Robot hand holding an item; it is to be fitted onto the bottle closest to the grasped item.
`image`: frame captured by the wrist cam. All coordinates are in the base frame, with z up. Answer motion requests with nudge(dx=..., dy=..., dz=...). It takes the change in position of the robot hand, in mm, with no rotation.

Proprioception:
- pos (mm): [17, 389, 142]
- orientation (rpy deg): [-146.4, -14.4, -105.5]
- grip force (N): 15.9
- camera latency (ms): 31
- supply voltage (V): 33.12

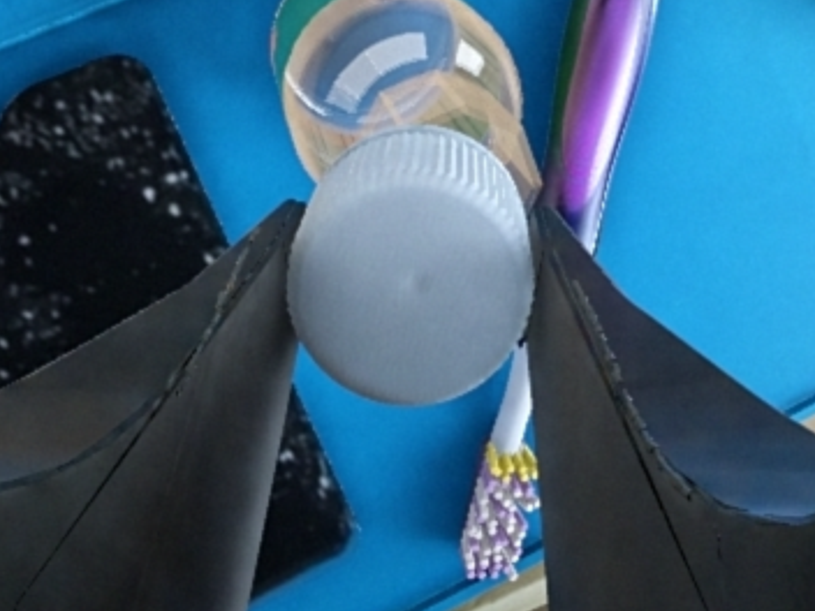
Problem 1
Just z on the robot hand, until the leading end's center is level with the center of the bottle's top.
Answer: nudge(dx=0, dy=0, dz=-6)
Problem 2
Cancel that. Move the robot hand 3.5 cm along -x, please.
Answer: nudge(dx=-35, dy=0, dz=0)
